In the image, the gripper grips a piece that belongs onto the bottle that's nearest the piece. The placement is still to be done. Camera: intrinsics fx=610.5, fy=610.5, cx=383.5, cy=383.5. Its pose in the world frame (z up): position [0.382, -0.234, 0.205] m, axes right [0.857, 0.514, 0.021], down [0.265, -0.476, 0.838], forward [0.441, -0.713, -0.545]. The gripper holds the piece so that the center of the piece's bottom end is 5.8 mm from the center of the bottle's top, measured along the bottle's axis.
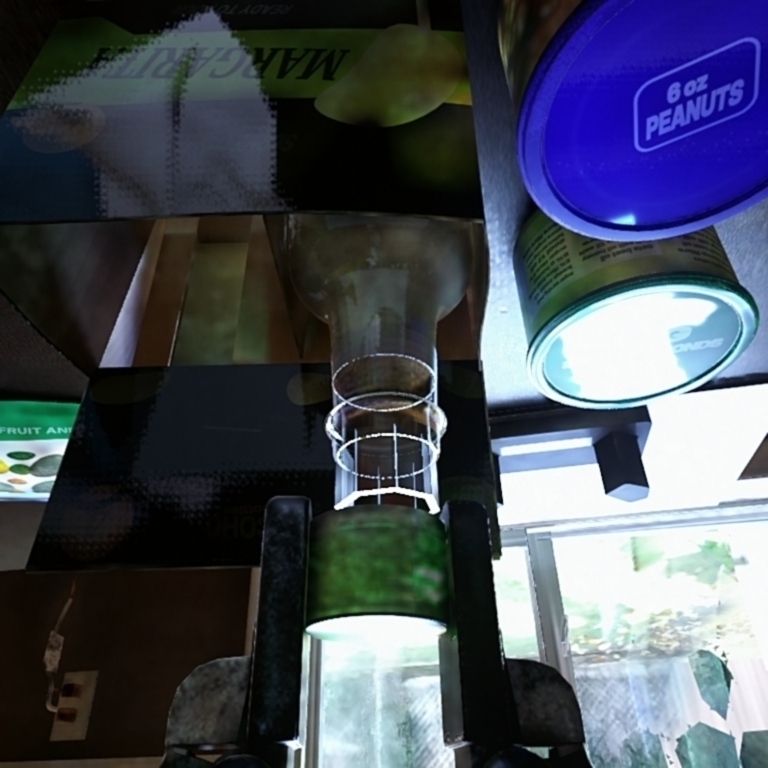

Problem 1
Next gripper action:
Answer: Move the piece 2.3 mm right and 4.7 mm to the far side. Then slide it straight on.
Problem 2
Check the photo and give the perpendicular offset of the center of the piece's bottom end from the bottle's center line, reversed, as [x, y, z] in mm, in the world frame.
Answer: [4.4, -2.9, 0.0]
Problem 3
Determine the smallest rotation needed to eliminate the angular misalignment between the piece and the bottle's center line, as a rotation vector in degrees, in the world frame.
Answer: [-1, 0, 0]
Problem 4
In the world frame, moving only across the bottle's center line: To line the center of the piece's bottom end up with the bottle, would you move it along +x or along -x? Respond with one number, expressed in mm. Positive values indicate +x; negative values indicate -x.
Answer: 4.4
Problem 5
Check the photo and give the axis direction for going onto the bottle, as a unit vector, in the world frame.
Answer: [0.00, 0.00, -1.00]
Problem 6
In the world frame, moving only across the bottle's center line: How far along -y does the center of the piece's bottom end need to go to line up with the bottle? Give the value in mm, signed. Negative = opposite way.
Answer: 2.9
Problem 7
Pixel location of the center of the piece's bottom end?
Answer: (376,529)
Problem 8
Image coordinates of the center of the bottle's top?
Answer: (387,508)
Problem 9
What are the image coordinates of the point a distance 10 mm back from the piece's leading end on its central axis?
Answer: (376,584)
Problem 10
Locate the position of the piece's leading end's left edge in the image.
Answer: (306,530)
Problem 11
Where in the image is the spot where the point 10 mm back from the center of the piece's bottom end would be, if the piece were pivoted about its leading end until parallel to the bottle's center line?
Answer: (376,584)
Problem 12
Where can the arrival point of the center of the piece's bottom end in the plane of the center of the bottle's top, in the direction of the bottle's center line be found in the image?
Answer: (375,499)
